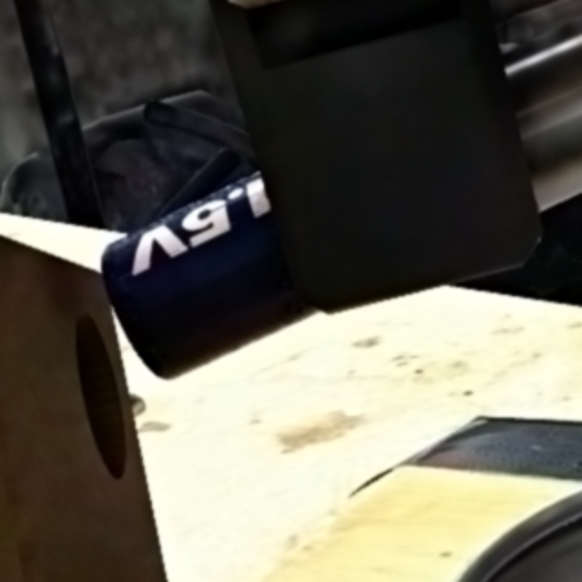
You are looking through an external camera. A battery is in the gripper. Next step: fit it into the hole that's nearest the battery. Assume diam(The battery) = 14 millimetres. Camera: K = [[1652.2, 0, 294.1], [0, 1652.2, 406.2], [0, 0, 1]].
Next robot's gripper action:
Tilt the battery's rear end 12 degrees toward the bottom of the picture and 6 degrees to the far side, pivoting on its leading end. Shift the battery 6.7 mm toward the bottom of the picture and 2.8 mm to the far side. Then guide it straight in.
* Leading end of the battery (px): (135, 315)
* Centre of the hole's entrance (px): (101, 395)
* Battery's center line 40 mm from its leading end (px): (530, 129)
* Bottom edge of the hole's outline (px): (120, 479)
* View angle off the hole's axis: 78 degrees
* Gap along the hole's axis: 5.3 mm
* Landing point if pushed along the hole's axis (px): (80, 327)
